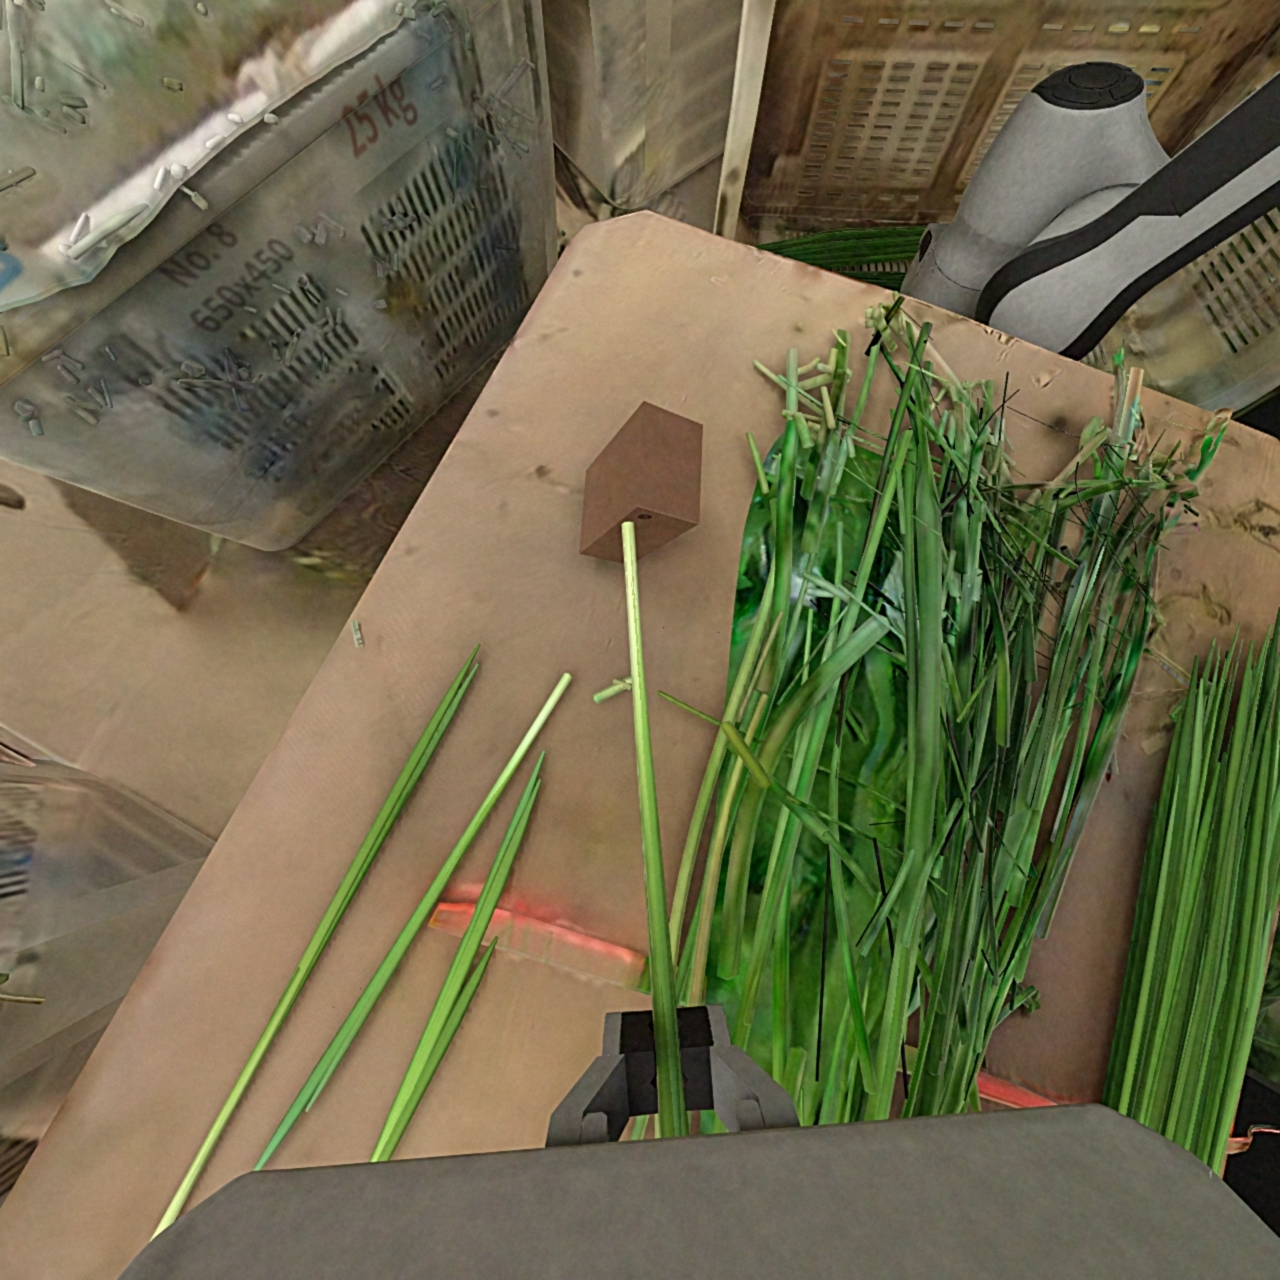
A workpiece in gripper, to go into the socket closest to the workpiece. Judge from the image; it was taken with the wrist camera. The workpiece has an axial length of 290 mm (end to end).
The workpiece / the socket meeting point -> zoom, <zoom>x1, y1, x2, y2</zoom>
<zoom>560, 440, 700, 580</zoom>
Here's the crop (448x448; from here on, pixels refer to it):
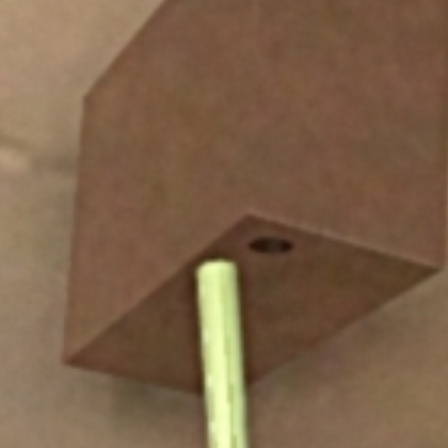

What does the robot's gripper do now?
Tilt the workpiece's rear end 7 deg left and 5 deg away from the camera, pivoting on its leading end. Move the workpiece 7 mm right and 5 mm away from the camera. Then guide it straight in.

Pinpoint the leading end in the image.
(216,262)

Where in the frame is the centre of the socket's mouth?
(271,246)

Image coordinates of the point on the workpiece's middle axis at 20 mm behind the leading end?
(226,409)

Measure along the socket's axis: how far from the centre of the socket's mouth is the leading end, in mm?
5 mm

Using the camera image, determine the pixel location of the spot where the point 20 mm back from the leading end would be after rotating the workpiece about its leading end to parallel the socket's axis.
(206,414)

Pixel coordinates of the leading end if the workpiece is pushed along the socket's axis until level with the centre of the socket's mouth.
(218,225)
